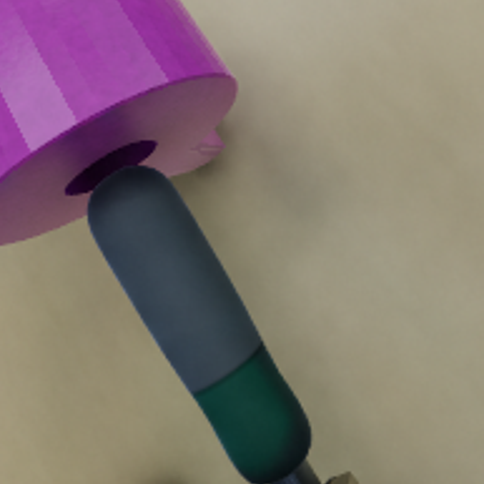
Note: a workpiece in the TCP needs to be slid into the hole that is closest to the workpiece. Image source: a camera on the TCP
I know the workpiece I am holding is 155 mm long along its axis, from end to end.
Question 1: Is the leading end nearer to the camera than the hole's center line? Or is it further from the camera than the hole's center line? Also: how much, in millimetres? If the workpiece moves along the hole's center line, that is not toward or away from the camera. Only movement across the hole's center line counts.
Unclear from this view: somewhere between 5.0 mm nearer and 6.0 mm further. A closer look or another angle would help.

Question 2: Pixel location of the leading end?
(114, 174)

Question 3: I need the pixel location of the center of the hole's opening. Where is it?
(112, 168)

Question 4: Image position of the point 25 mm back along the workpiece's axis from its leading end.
(167, 268)

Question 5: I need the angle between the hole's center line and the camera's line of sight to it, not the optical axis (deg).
75

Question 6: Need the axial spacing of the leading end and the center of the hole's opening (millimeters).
2.1

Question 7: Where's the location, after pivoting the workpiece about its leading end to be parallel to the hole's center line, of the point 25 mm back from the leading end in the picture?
(166, 268)

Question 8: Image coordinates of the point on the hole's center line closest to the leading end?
(116, 175)

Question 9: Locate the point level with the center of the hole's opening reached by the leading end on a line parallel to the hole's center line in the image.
(109, 167)
